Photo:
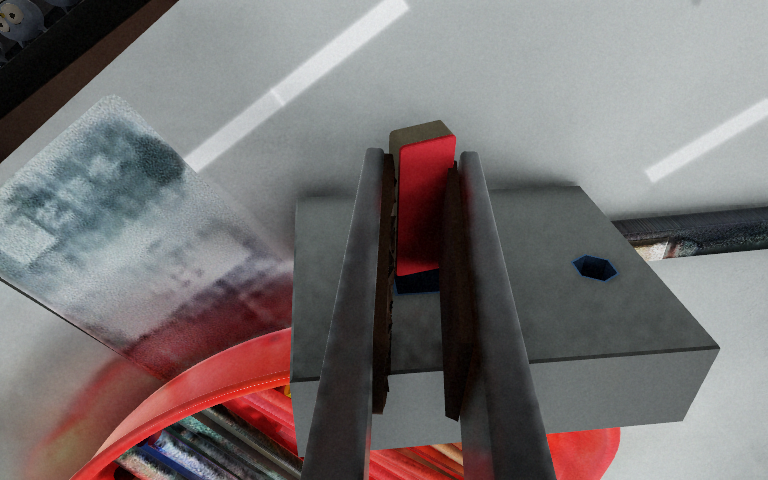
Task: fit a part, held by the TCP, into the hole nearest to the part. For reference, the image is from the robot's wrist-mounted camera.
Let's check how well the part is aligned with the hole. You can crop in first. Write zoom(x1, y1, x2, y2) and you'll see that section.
zoom(310, 60, 650, 400)
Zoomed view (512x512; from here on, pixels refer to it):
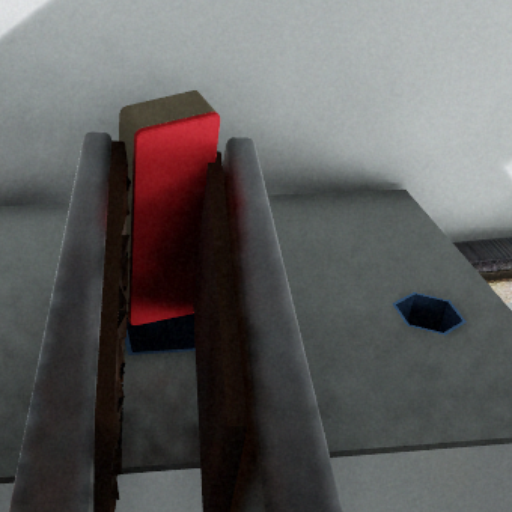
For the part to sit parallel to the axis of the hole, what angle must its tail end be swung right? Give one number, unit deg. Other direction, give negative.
0
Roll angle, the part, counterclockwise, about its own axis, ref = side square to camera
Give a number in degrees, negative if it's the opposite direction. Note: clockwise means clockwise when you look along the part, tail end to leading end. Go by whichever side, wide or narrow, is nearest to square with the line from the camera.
18
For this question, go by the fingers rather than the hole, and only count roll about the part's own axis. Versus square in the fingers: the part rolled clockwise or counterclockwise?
Counterclockwise
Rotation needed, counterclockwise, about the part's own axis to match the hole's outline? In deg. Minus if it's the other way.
-7
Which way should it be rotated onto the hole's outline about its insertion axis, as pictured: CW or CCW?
CW
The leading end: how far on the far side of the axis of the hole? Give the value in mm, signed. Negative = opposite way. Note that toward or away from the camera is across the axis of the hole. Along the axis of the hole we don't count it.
-5
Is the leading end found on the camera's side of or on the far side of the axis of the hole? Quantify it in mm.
Camera's side, 5 mm
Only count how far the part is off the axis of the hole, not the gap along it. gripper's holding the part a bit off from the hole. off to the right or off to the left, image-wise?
to the left
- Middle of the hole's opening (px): (166, 328)
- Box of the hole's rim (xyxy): [123, 306, 212, 352]
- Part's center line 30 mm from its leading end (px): (164, 132)
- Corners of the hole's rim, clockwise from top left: (123, 310), (198, 306), (212, 347), (132, 352)
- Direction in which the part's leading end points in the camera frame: [-0.01, 0.83, 0.56]
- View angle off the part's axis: 54°
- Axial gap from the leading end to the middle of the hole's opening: 9 mm
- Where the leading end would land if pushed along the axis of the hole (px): (152, 346)
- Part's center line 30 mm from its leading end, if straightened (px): (165, 133)
